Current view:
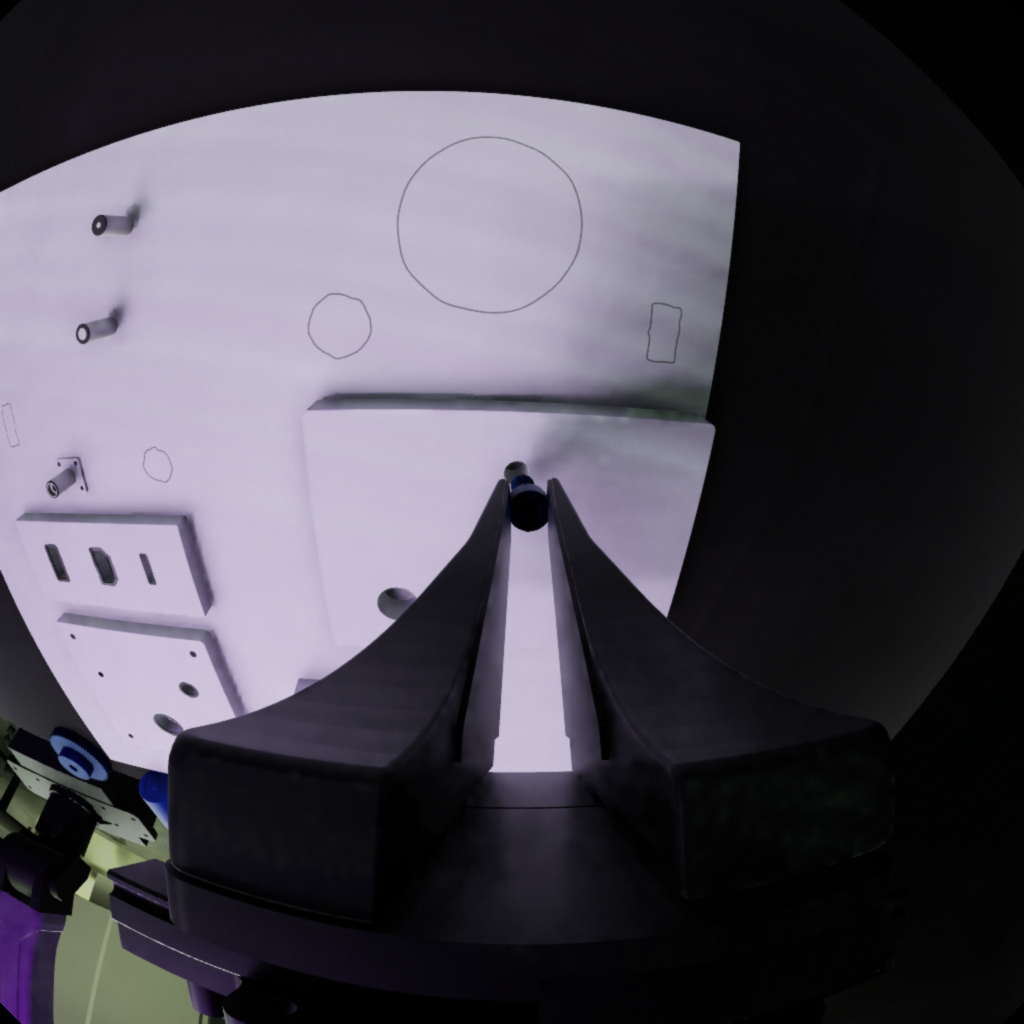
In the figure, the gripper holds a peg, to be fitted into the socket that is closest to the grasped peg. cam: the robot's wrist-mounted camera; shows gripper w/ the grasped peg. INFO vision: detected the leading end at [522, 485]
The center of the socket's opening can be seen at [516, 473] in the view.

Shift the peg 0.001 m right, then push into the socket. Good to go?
No. That move goes the wrong way. Tilt the peg's rear end 10 degrees farther from the camera, pivoting on its leading end. Shift the peg 0.001 m left. Then slide it straight in.
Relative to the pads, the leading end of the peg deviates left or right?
Left
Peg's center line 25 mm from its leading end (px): [528, 508]
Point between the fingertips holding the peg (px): [526, 486]
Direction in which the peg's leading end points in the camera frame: [-0.05, -0.31, 0.95]
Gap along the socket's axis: 0.010 m
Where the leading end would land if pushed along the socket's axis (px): [518, 473]
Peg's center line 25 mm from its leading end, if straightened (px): [533, 521]
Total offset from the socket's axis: 0.001 m
